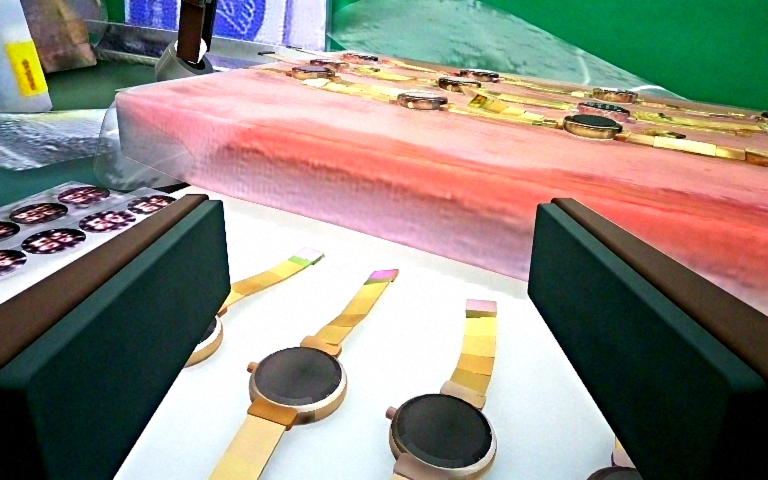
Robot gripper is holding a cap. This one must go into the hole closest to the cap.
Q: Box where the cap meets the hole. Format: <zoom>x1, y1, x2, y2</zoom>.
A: <zoom>130, 0, 230, 100</zoom>
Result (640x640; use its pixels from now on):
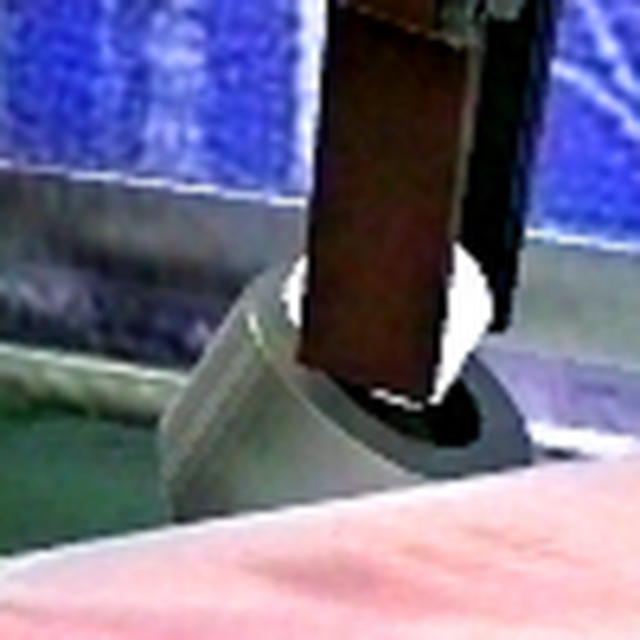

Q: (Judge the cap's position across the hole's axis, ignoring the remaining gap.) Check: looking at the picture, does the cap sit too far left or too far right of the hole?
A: Too far left

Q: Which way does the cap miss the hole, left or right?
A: left

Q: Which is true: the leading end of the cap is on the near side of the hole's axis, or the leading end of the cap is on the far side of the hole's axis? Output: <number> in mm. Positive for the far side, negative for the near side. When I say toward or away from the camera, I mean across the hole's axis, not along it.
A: 1

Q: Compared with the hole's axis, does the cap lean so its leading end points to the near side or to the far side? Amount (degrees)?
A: Near side, 1°
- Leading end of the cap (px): [365, 339]
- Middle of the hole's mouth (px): [396, 377]
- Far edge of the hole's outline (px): [420, 340]
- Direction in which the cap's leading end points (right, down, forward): [-0.69, 0.56, 0.46]
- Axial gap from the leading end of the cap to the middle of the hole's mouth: 2 mm
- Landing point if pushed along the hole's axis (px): [359, 348]
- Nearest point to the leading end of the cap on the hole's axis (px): [402, 368]
